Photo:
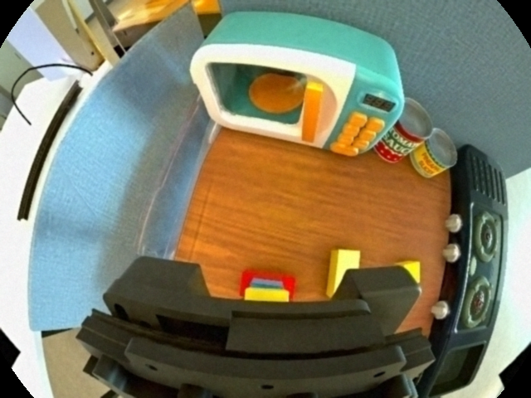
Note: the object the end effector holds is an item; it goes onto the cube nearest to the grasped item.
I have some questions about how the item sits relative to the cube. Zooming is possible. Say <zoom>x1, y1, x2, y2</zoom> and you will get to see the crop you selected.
<zoom>220, 240, 320, 340</zoom>
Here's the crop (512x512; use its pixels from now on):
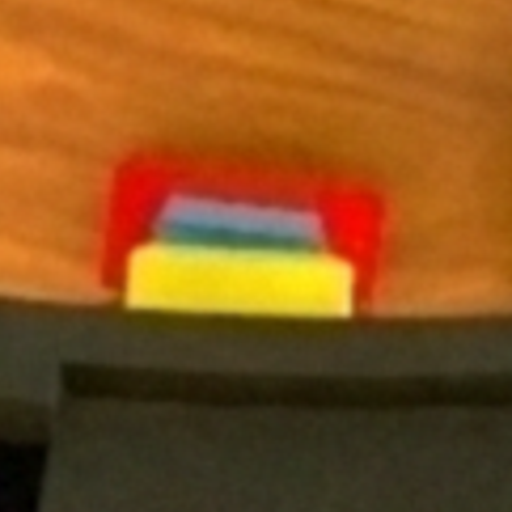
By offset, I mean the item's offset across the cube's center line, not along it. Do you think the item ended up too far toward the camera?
No
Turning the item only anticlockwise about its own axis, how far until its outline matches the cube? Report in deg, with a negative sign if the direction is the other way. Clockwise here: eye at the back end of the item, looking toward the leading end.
-4.2
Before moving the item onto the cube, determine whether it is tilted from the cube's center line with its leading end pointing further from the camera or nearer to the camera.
Further
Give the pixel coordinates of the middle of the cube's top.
(229, 312)
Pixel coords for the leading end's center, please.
(233, 336)
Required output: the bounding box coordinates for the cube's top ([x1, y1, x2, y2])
[131, 218, 328, 400]
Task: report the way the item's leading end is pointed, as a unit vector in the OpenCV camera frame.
[-0.01, 0.38, 0.92]
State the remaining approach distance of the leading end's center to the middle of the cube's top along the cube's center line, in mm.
Hard to tell when looking along the axis: about 0 to 19 mm. A side view would settle it.
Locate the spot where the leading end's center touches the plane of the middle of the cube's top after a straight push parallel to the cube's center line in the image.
(234, 322)
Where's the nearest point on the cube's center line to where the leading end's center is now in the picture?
(228, 325)
